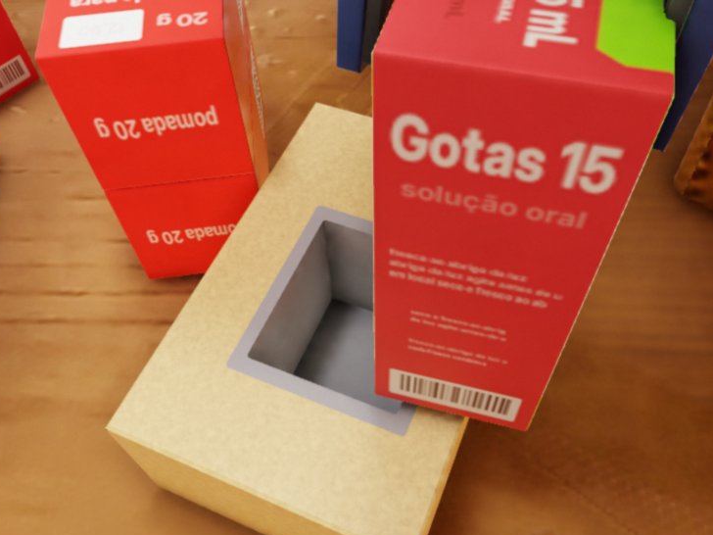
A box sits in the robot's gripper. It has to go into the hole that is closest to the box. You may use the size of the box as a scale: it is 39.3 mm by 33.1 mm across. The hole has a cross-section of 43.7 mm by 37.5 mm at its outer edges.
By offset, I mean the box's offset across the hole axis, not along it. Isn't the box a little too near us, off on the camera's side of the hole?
Yes
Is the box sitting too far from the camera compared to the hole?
No
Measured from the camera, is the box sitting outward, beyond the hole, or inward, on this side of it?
Inward
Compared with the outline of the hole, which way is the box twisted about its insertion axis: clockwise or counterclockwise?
It's twisted counterclockwise.
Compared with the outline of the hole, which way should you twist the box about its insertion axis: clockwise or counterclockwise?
Twist it clockwise.
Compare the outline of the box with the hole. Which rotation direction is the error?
Counterclockwise
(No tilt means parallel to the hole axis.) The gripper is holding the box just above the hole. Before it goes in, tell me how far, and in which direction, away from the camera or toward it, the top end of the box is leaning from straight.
3 degrees, away from the camera
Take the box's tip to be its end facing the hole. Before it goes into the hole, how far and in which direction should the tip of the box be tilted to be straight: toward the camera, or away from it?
3° away from the camera
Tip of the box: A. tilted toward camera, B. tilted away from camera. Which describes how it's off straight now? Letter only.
A
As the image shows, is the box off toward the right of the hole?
Yes
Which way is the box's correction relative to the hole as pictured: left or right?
Left
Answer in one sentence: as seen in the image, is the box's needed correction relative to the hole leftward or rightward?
Its needed correction is leftward.
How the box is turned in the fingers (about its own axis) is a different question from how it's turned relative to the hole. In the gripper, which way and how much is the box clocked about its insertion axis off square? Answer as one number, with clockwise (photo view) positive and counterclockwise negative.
-7°
